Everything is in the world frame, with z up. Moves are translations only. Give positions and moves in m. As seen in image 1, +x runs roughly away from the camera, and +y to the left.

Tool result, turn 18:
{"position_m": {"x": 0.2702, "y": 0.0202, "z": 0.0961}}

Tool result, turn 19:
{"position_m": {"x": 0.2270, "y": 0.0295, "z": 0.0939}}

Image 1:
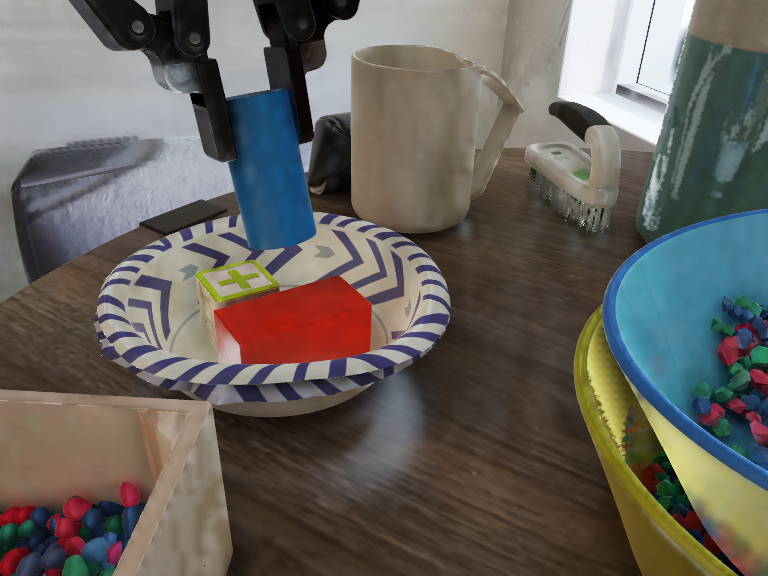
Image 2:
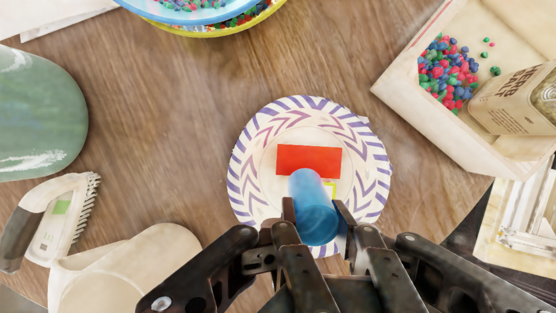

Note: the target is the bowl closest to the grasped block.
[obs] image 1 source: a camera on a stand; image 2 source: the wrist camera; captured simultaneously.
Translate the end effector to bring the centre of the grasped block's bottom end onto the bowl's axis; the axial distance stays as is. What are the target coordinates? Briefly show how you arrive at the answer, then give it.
Now at {"x": 0.2270, "y": 0.0295, "z": 0.0939}
Move by {"x": -0.0019, "y": 0.0021, "z": 0.0000}
x: 0.2270 - 0.0019 = 0.2251
y: 0.0295 + 0.0021 = 0.0316
z: 0.0939 + 0.0000 = 0.0939
So: {"x": 0.2251, "y": 0.0316, "z": 0.0939}

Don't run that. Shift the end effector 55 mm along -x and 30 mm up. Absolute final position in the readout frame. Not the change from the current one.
{"x": 0.1720, "y": 0.0295, "z": 0.1239}
